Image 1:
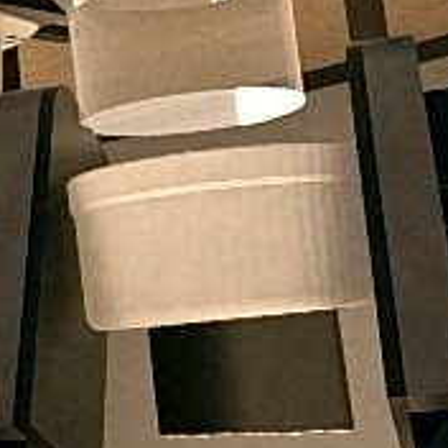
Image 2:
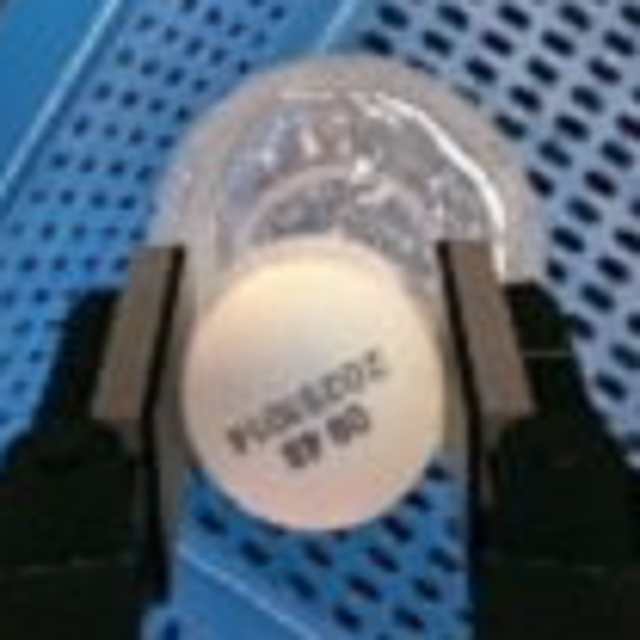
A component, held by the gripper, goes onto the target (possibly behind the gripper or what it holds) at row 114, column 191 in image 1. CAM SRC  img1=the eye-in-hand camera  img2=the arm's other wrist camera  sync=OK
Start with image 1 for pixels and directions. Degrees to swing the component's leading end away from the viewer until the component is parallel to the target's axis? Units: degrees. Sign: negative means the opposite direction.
0
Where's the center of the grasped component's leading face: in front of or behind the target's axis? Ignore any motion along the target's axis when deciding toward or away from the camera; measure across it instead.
In front
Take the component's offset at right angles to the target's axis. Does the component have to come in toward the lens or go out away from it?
out
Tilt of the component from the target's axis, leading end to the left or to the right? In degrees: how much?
Right, 1 degree
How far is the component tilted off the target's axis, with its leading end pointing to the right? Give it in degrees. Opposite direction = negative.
1
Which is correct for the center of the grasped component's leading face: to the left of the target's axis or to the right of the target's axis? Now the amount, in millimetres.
Right, 1.7 mm
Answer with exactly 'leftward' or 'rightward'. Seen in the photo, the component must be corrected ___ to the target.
leftward
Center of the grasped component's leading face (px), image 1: (214, 169)
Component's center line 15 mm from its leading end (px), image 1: (231, 317)
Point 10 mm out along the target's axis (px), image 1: (202, 204)
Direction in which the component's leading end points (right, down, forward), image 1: [-0.10, -0.98, 0.19]
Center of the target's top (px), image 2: (339, 294)
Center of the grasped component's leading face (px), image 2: (314, 367)
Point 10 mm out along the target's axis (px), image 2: (338, 306)
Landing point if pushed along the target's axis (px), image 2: (316, 356)
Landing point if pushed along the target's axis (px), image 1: (206, 99)
